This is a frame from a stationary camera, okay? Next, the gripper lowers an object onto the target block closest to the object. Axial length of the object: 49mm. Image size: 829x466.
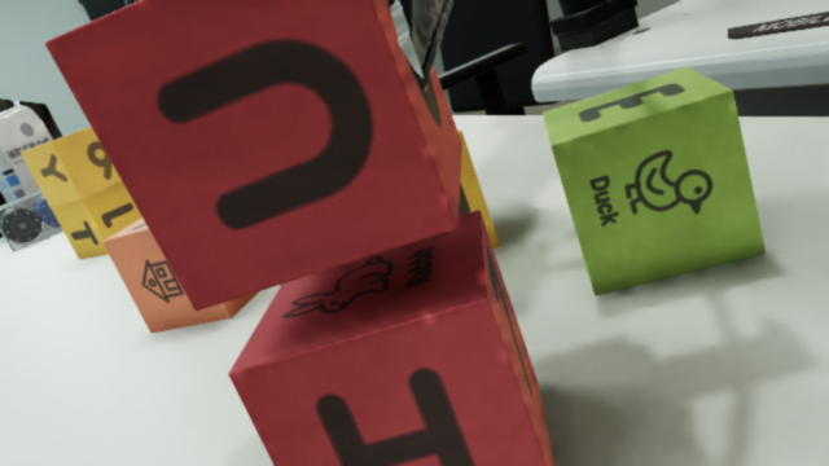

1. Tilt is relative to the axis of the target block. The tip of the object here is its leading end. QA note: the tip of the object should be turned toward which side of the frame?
Left

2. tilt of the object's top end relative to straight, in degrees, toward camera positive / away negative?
+3°

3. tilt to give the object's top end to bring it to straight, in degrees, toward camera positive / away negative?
-3°
